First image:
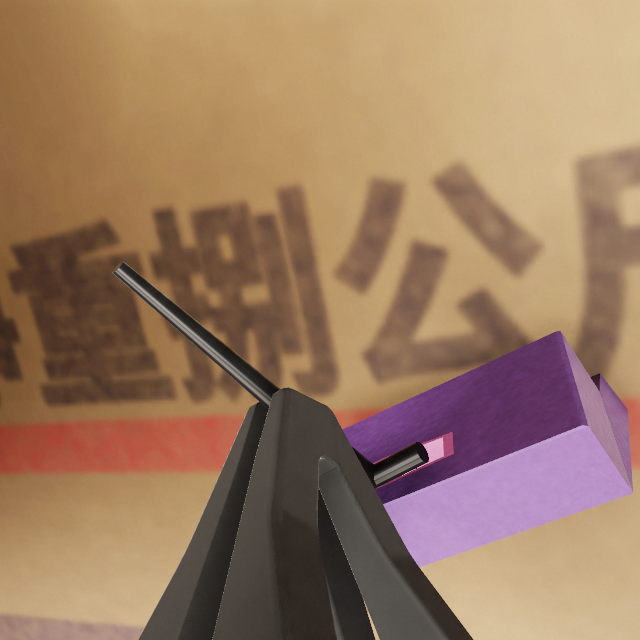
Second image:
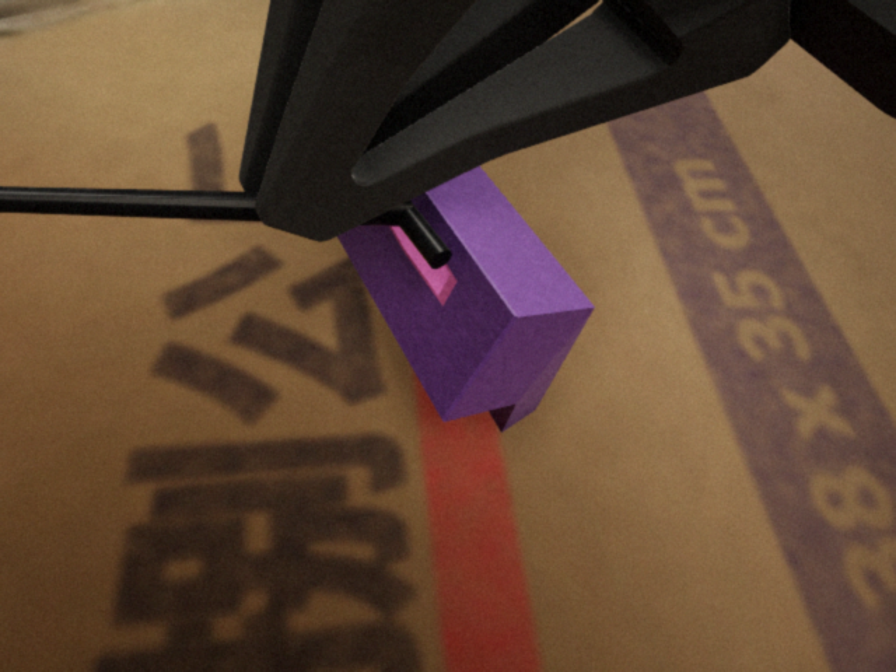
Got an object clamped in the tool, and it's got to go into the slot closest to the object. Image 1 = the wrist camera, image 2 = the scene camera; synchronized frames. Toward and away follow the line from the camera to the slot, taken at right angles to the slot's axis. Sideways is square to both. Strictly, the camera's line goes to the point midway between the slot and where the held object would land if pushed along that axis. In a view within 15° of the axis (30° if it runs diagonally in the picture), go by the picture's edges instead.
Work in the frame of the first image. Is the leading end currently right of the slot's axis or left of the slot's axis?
Left
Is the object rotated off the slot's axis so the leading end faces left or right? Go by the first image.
Right
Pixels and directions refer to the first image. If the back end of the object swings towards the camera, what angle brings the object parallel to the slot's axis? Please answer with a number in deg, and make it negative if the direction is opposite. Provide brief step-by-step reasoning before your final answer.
If it were straight, the object would be seen about 54° from end-on
It's seen about 53° from end-on
Its back end leans 54 - 53 = 1° towards the camera, so its leading end points away from the camera
=> -1
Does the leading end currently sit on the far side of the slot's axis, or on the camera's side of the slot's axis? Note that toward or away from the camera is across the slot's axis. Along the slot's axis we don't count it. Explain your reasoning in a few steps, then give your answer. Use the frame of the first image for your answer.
The first image: leading end at (376, 485), slot at (386, 470)
The second image: leading end at (412, 211), slot at (411, 235)
Let g be the gap along the axis, d the offset away from the first image's camera, and s the offset to the right in the first image
s ≈ -3.8 mm
In the first image it looks -0.9 mm out along the axis: 0.81 g + 0.58 d + 0.01 s = -0.9
In the second image it looks -4.8 mm across the axis (down is positive): 0.98 d - 0.18 s = -4.8
Solving: g = 2.9 mm, d = -5.6 mm
=> Camera's side
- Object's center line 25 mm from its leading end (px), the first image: (299, 420)
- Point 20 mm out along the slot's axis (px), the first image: (335, 412)
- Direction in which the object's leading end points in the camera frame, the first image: [0.66, 0.62, 0.42]
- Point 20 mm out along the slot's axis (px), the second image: (323, 236)
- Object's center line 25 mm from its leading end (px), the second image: (300, 208)
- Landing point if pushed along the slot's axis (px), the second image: (424, 211)
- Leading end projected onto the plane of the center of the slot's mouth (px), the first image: (383, 493)
